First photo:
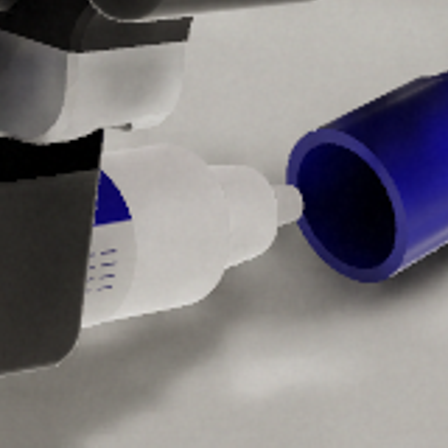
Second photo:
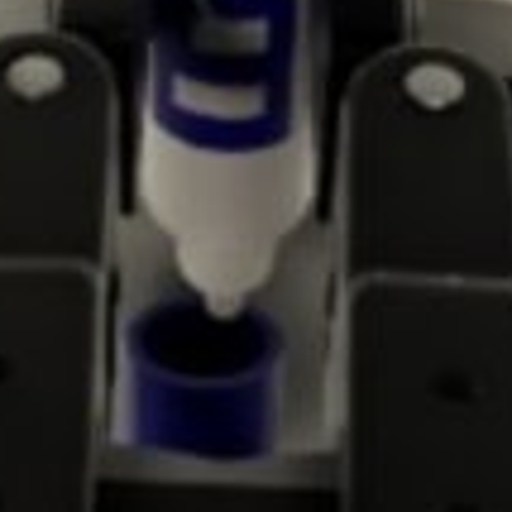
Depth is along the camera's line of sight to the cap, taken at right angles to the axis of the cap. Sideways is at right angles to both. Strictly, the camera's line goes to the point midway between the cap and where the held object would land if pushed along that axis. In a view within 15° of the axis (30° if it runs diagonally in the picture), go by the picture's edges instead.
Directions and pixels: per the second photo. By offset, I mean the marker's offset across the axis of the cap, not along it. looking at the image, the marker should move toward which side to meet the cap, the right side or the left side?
the left side
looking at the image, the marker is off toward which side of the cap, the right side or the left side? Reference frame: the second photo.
the right side
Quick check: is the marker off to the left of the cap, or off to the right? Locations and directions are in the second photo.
It's off to the right.
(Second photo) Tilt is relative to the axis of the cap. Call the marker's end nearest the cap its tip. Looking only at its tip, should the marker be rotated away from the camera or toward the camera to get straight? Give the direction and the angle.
Toward the camera, 16°
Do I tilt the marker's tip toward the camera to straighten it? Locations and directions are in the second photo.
Yes.
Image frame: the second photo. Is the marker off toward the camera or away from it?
toward
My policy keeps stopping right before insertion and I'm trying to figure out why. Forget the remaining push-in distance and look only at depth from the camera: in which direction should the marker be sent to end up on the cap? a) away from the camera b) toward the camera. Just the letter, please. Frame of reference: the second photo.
a
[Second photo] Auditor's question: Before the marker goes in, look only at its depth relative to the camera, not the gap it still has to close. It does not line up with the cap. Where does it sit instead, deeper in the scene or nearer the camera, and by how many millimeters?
Nearer the camera, 3 mm
